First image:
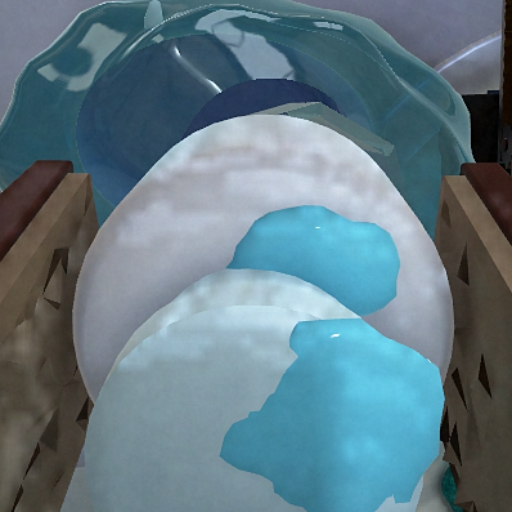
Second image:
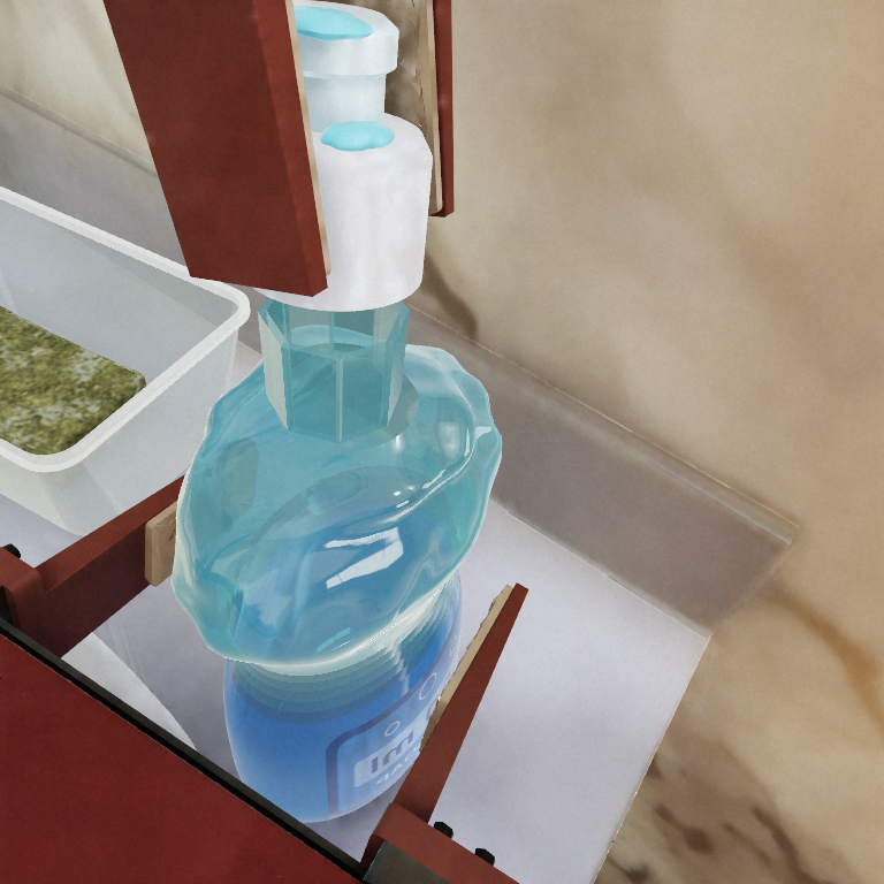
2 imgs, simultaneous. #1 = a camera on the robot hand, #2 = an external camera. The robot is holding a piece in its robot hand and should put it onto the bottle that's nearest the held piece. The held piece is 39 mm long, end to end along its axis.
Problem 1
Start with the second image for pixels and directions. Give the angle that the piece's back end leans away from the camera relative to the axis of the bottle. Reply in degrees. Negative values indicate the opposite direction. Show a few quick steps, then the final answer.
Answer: Leading end at (333, 267)
30 mm back along its center line: (335, 75)
If it were straight, that would be at (332, 87)
The difference has a component of 15.2 px further from the camera
At about 2.92 px/mm, that's 15.2 / 2.92 = 5.2 mm
Its back end leans asin(5.2 / 30) = 10° that way, so its leading end points nearer to the camera
Final answer: +10
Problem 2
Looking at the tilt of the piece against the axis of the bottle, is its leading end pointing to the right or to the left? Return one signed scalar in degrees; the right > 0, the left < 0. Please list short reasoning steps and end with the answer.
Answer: Leading end at (333, 267)
30 mm back along its center line: (335, 75)
If it were straight, that would be at (332, 87)
The difference has a component of 3.0 px to the right
At about 7.09 px/mm, that's 3.0 / 7.09 = 0.4 mm
Its back end leans asin(0.4 / 30) = 1° that way, so its leading end points to the left
Final answer: -1
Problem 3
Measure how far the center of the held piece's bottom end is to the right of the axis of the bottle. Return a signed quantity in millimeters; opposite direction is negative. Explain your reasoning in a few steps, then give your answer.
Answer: Leading end at (333, 267), bottle at (335, 310)
Gap along the axis ≈ 4.2 mm
Pushed straight on, it lands at (333, 287)
Its miss has a component of 1.9 px to the left
Scale that way ≈ 5.8 px/mm
Offset = 1.9 / 5.8 = 0.3 mm
Final answer: -0.3
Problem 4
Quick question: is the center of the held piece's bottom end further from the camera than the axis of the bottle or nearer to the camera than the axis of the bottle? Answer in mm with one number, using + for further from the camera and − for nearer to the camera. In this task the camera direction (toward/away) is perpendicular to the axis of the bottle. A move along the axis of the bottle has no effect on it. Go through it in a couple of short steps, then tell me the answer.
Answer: The second image: leading end at (333, 267), bottle at (335, 310)
The first image: leading end at (266, 260), bottle at (305, 217)
Let g be the gap along the axis, d the offset away from the second image's camera, and s the offset to the right in the second image
s ≈ -0.3 mm
In the second image it looks 7.2 mm out along the axis: 0.78 g + 0.62 d = 7.2
In the first image it looks 6.2 mm across the axis (down is positive): 0.96 d - 0.29 s = 6.2
Solving: g = 4.2 mm, d = 6.4 mm
Final answer: +6.4
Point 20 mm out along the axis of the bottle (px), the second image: (335, 203)
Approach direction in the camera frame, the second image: [-0.12, 0.65, 0.75]
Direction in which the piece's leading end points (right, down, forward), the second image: [-0.11, 0.77, 0.62]
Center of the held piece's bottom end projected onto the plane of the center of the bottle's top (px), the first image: (261, 252)
